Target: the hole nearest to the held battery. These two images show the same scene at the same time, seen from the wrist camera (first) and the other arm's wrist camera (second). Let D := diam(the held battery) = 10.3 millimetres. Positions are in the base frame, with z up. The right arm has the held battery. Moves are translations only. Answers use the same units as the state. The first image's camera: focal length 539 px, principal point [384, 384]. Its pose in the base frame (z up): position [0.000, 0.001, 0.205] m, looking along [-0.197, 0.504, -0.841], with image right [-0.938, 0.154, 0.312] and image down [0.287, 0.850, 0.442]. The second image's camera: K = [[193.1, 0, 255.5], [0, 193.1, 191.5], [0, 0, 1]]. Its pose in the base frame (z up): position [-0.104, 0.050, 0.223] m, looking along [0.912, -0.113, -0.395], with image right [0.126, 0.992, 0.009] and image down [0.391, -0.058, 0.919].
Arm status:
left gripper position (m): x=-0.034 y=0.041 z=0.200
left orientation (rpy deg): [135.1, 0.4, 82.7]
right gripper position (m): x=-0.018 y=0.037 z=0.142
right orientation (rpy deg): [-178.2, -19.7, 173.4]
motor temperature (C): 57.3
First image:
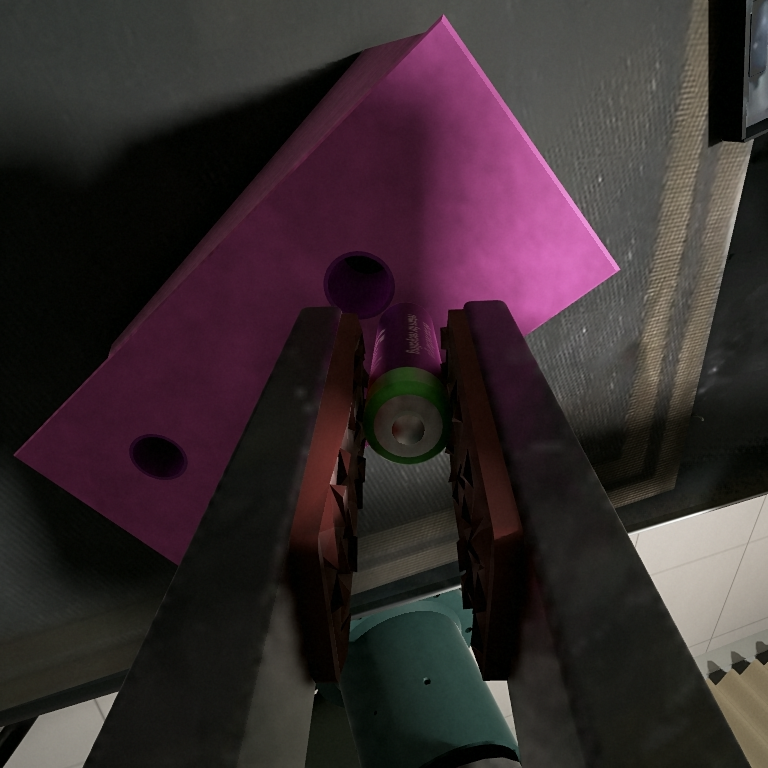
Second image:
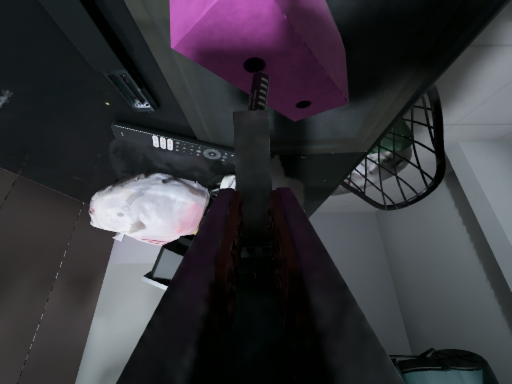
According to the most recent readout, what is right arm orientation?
[-178.2, -19.7, 173.4]
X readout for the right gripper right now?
-0.018 m
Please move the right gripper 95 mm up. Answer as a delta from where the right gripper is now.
x=0.000 y=0.000 z=0.095
